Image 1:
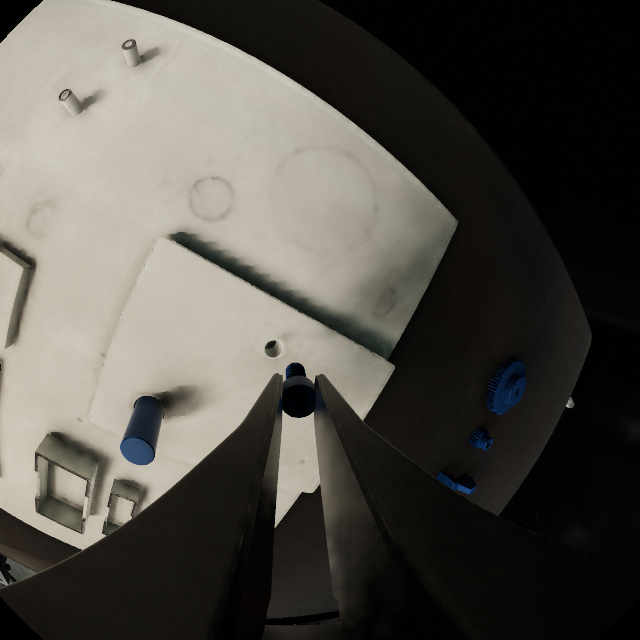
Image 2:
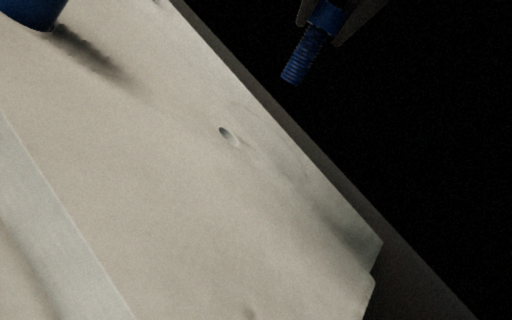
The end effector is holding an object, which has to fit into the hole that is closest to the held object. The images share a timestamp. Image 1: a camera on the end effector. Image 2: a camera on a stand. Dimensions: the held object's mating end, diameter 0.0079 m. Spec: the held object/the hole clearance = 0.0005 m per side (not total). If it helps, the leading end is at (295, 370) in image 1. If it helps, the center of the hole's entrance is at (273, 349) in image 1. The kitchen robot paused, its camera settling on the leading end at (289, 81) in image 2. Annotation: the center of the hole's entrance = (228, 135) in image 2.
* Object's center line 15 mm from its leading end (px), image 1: (297, 385)
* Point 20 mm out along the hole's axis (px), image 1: (283, 363)
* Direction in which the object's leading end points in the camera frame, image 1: [-0.13, -0.19, 0.97]
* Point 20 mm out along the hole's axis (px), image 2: (264, 97)
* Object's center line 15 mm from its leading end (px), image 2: (312, 42)
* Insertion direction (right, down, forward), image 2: [-0.67, 0.67, 0.32]
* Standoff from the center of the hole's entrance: 30.1 mm
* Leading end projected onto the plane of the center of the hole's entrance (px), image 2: (233, 140)
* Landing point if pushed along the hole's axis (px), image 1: (278, 348)
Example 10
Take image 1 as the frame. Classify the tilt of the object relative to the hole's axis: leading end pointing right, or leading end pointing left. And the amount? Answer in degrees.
13° right
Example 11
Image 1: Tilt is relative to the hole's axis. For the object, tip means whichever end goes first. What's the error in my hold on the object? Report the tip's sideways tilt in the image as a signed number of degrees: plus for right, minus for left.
13°
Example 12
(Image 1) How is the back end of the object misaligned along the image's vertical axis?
Tilted up
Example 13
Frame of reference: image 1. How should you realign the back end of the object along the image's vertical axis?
Tilt it down
